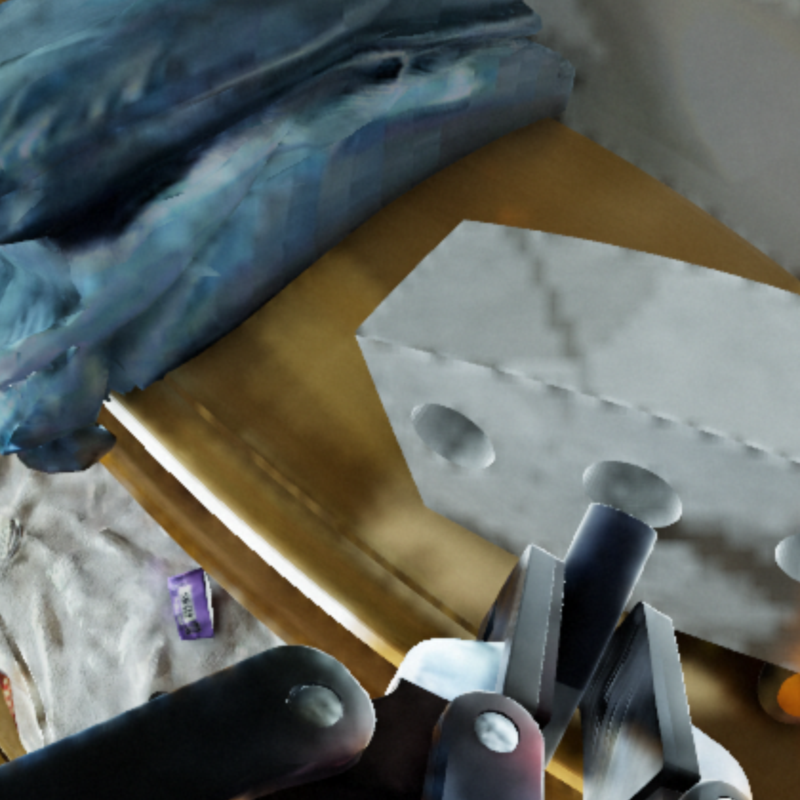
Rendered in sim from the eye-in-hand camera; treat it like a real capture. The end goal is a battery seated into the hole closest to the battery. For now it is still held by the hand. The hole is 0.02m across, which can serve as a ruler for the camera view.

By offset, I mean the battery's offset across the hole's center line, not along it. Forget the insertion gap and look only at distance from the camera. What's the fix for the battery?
Move it toward the camera.
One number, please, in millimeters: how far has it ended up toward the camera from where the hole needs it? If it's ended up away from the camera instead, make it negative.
-2.3 mm
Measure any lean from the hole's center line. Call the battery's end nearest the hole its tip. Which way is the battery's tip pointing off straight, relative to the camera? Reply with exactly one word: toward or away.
toward
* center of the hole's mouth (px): [631, 496]
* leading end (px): [624, 518]
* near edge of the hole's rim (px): [643, 467]
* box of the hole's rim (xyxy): [582, 461, 681, 527]
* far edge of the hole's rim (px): [621, 520]
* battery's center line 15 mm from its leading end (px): [591, 590]
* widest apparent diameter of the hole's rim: 105 px
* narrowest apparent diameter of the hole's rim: 56 px
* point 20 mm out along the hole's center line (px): [592, 586]
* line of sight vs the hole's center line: 58 degrees
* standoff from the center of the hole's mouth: 3.8 mm
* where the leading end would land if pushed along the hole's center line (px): [631, 502]
